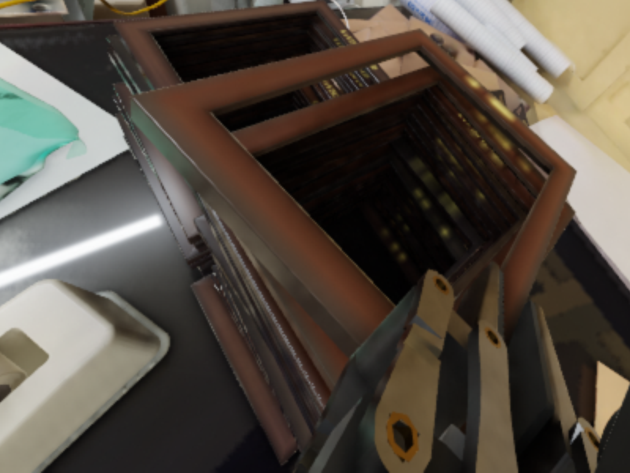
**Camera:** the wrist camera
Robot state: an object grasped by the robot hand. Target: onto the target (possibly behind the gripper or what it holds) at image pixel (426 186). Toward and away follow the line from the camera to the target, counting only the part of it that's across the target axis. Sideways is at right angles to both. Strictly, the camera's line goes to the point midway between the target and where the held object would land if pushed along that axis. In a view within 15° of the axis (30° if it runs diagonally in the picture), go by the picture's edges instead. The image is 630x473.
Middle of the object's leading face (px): (422, 160)
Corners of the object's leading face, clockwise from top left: (129, 119), (413, 40), (566, 181), (444, 464)
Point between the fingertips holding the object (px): (502, 304)
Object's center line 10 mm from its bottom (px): (429, 151)
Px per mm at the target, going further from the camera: 1.4
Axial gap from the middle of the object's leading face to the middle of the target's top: 23 mm
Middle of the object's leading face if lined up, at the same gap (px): (438, 170)
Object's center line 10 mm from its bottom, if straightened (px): (427, 152)
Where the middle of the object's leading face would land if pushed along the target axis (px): (410, 178)

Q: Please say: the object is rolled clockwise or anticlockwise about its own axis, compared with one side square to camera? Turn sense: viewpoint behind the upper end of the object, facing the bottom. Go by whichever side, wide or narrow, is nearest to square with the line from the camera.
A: Clockwise

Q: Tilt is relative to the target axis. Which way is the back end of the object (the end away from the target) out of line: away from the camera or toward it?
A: Away from the camera

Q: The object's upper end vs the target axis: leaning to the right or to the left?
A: Right

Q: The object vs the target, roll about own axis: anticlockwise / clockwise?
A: Anticlockwise

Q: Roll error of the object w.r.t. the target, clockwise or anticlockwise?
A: Anticlockwise
